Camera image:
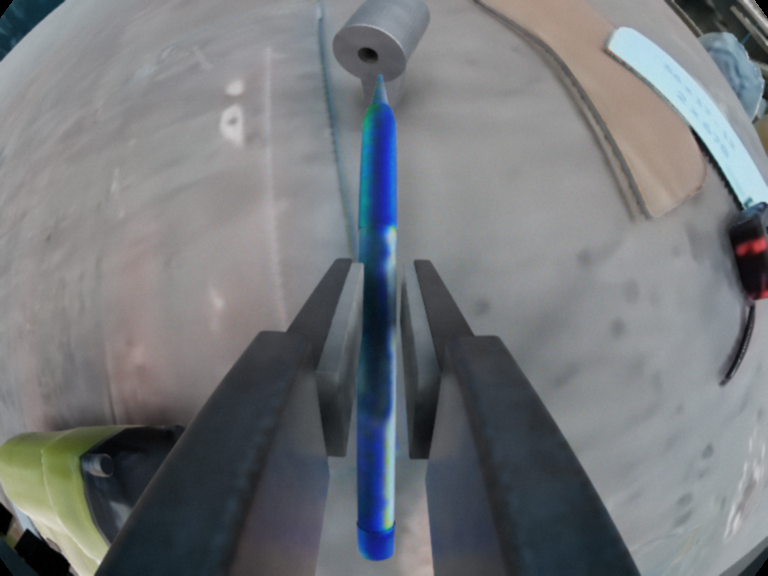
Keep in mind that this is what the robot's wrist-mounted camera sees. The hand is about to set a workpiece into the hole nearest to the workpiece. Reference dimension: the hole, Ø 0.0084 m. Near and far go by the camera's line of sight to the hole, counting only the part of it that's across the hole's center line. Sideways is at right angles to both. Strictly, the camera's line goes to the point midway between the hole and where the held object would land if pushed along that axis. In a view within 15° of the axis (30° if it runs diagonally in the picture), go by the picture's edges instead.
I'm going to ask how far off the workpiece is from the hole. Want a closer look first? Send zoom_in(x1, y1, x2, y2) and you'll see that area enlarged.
zoom_in(310, 30, 430, 150)
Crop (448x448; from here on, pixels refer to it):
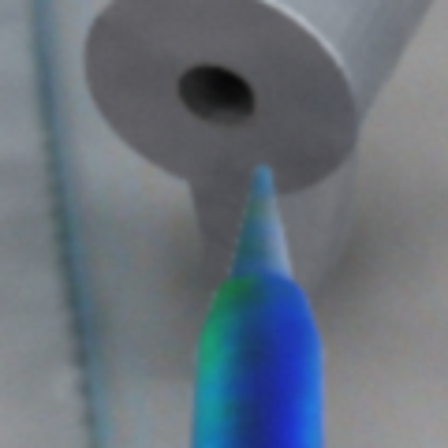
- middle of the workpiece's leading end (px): [262, 170]
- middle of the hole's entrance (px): [216, 95]
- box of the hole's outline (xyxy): [178, 65, 255, 125]
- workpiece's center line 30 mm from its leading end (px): [257, 401]
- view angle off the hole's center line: 44 degrees
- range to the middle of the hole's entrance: 13.6 cm
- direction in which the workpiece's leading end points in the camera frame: [0.01, -0.99, 0.15]
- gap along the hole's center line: 8.3 mm
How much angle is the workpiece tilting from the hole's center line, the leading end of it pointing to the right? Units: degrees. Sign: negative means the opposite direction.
-18
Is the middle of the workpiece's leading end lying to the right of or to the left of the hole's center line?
right
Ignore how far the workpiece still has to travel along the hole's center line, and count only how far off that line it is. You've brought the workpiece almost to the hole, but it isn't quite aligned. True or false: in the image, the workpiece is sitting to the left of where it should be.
False
